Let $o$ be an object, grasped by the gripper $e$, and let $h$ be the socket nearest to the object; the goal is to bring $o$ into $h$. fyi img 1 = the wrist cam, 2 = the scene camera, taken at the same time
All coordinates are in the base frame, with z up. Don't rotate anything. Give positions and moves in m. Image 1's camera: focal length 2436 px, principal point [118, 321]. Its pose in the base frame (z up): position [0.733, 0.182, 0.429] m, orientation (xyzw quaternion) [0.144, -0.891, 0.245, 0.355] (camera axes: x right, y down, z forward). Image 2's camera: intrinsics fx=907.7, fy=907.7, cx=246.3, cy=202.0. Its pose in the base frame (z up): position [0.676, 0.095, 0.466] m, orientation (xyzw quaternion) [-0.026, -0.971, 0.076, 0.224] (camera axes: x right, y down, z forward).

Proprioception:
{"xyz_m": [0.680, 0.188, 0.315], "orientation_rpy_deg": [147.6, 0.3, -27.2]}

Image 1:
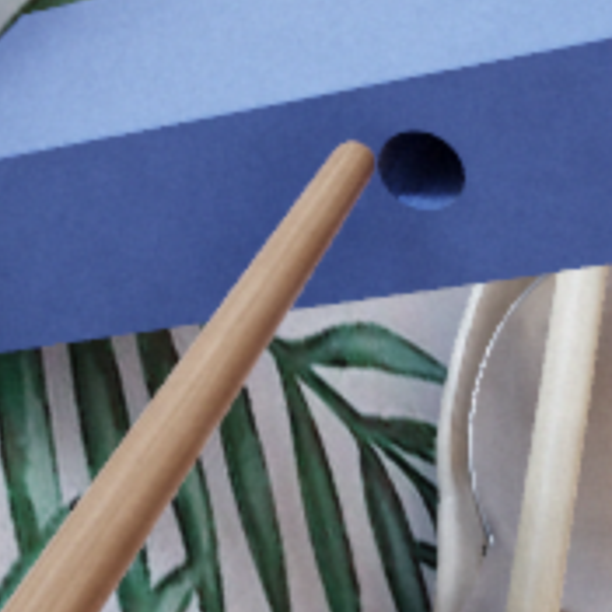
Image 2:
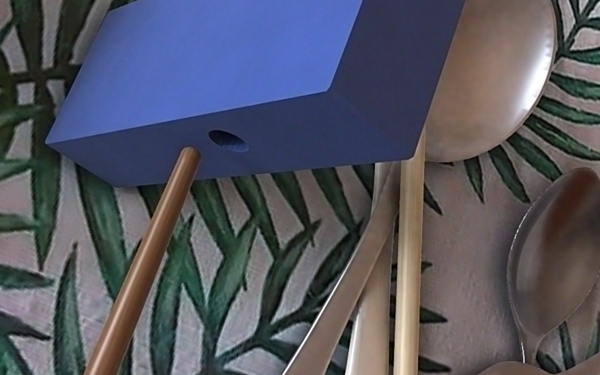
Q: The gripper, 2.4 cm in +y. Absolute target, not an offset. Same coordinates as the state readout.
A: [0.680, 0.212, 0.315]
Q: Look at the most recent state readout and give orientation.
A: [147.6, 0.3, -27.2]
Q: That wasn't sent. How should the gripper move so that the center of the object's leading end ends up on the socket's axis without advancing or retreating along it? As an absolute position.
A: [0.676, 0.190, 0.317]
